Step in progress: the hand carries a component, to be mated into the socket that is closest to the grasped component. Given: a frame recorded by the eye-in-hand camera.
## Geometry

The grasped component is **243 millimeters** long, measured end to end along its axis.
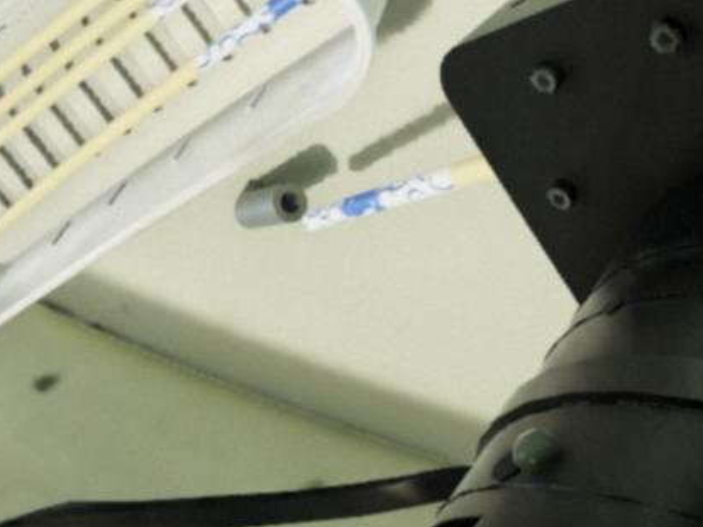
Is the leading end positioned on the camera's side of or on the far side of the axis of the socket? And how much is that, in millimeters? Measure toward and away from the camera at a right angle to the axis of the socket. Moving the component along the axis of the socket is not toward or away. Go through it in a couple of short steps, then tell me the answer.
Leading end at [309, 221], socket at [290, 202]
Gap along the axis ≈ 6.8 mm
Pushed straight in, it lands at [300, 222]
Its miss has a component of 6.5 px away from the camera
Scale that way ≈ 2.49 px/mm
Offset = 6.5 / 2.49 = 2.6 mm
So: 2.6 mm to the far side
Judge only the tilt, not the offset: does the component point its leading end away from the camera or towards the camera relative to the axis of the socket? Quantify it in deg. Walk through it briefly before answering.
If it were straight, the component would be seen about 28° from end-on
It's seen about 36° from end-on
Its back end leans 36 - 28 = 8° away from the camera, so its leading end points towards the camera
So: 8 degrees towards
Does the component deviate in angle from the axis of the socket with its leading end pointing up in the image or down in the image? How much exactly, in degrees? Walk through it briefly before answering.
Leading end at [309, 221]
50 mm back along its center line: [401, 192]
If it were straight, that would be at [388, 208]
The difference has a component of 13.4 px up in the image
At about 3.33 px/mm, that's 13.4 / 3.33 = 4.0 mm
Its back end leans asin(4.0 / 50) = 5° that way, so its leading end points down in the image
So: 5 degrees down
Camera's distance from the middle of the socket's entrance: 30.3 cm
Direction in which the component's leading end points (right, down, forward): [-0.74, 0.25, 0.62]
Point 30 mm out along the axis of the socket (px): [332, 194]
